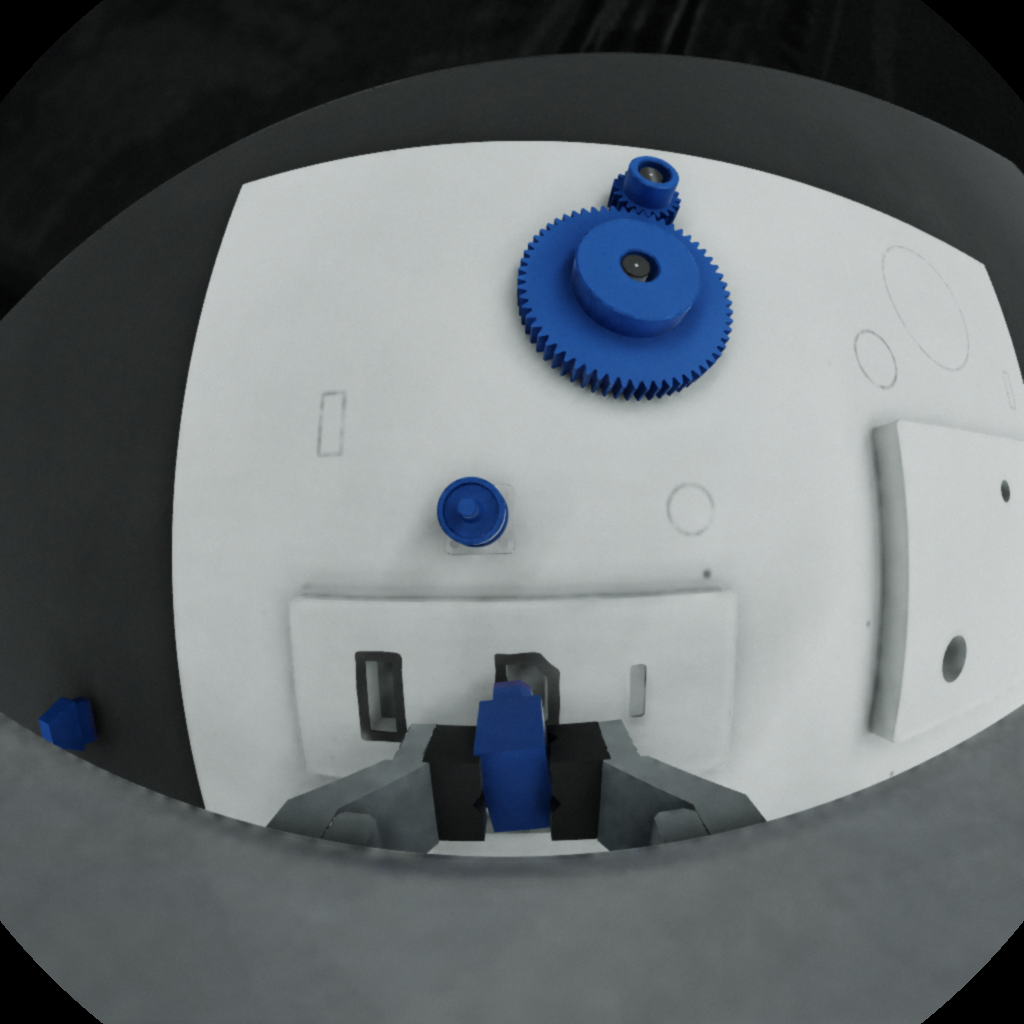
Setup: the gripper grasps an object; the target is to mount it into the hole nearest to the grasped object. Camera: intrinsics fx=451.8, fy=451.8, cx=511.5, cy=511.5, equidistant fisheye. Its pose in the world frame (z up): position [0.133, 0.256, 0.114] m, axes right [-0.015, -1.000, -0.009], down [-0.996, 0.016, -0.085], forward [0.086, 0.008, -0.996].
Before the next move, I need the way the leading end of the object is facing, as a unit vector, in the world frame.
[0.25, 0.00, -0.97]

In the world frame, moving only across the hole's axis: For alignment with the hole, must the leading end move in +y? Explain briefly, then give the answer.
Move right ≈ 2.5 mm, along [0.03, -1.00, 0.00]
Move away from the camera ≈ 0.2 mm, along [-1.00, -0.03, 0.00]
y: 2.5 × -1.0 + 0.2 × -0.03 = -2.5 mm
Final answer: no

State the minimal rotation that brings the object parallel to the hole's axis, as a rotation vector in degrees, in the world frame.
[0, 15, 0]

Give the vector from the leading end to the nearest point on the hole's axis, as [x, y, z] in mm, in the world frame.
[-0.2, -2.5, 0.0]

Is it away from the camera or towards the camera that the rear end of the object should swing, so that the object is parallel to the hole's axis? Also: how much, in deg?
towards, 15°

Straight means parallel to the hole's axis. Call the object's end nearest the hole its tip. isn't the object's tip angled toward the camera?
yes

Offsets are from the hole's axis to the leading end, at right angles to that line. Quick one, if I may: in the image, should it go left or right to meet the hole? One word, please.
right

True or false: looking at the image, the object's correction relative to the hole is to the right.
True

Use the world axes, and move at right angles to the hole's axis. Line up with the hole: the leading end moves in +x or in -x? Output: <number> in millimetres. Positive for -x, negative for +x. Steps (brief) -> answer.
Move right ≈ 2.5 mm, along [0.03, -1.00, 0.00]
Move away from the camera ≈ 0.2 mm, along [-1.00, -0.03, 0.00]
x: 2.5 × 0.03 + 0.2 × -1.0 = -0.1 mm
Final answer: 0.1

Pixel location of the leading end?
(517, 711)

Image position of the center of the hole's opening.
(527, 699)

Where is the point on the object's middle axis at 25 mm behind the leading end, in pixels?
(517, 787)

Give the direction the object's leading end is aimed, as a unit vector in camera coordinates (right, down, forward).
[0.01, -0.17, 0.99]

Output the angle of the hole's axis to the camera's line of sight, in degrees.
19°

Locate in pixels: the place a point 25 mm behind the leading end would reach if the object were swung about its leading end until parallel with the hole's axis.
(517, 759)

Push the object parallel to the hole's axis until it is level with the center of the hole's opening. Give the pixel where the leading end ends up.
(517, 699)

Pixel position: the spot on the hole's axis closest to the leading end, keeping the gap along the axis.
(528, 712)

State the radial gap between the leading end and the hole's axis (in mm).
2.5 mm
